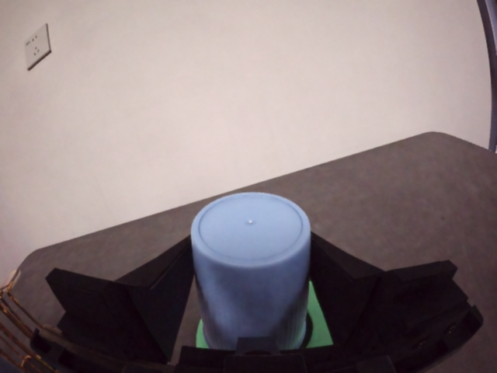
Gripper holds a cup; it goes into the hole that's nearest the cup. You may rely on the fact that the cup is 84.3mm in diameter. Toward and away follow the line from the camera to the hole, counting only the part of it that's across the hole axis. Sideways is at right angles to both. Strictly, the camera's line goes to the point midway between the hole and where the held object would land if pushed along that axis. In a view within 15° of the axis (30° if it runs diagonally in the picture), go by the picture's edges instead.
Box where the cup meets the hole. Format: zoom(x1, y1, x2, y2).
zoom(120, 113, 380, 373)
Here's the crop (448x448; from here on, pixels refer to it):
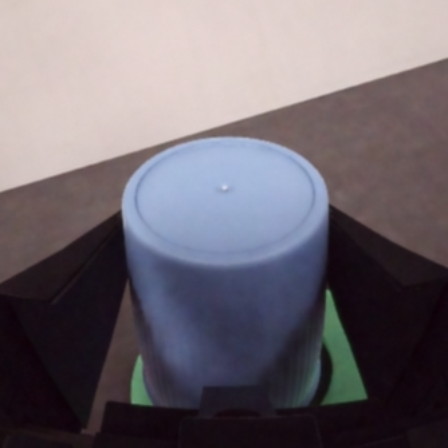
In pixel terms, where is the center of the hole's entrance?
(248, 369)
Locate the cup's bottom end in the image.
(231, 362)
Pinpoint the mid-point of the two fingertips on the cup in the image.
(226, 220)
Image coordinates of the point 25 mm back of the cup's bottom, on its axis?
(230, 338)
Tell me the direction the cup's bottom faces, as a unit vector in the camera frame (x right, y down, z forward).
[0.04, 0.89, 0.46]
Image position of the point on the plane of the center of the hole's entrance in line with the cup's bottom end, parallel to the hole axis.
(240, 380)
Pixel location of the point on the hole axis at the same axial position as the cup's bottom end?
(239, 351)
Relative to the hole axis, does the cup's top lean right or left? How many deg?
10.9° right
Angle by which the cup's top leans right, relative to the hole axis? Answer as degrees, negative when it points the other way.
10.9
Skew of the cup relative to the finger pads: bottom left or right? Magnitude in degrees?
0.7° right
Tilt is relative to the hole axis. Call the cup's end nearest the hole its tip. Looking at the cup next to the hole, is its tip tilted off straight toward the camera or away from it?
Its tip is tilted off away from the camera.
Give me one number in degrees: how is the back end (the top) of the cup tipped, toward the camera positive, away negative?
+6.4°
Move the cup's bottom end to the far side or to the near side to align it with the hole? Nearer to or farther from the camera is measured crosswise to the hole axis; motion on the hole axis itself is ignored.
Far side
